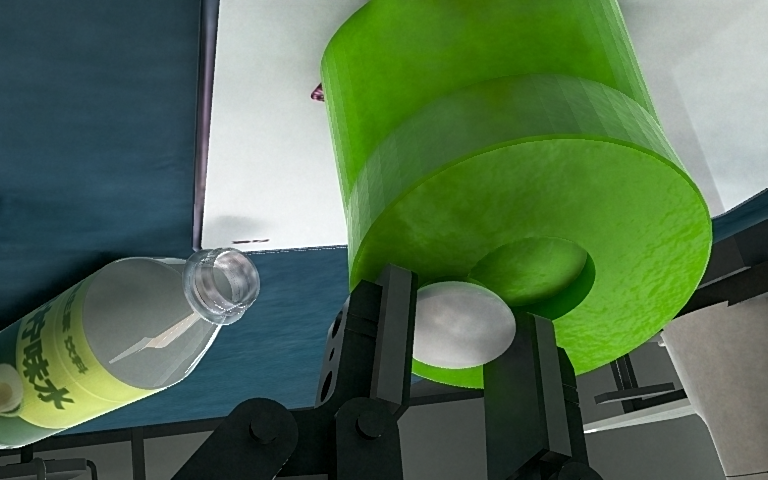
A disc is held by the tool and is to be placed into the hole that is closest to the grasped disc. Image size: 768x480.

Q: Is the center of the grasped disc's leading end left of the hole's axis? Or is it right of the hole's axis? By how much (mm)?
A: 18.6 mm left

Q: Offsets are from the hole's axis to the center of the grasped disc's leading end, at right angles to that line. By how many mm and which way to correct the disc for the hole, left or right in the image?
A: 18.6 mm right

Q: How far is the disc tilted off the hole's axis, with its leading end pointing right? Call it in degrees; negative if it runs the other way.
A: +8

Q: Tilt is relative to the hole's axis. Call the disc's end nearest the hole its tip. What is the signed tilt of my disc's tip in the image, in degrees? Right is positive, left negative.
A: 8°

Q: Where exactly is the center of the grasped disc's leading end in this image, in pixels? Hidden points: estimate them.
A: (453, 303)

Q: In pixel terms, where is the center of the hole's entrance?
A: (529, 284)

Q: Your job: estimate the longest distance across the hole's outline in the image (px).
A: 134

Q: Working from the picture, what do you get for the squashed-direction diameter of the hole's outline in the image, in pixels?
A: 87

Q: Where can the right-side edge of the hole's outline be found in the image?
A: (595, 269)

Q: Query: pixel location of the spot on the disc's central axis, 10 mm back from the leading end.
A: (453, 335)

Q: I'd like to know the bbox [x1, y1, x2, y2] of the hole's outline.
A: [464, 236, 595, 327]

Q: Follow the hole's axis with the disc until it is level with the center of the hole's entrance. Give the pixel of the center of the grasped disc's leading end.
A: (452, 297)

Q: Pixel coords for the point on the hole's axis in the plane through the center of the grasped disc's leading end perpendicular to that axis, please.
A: (531, 290)
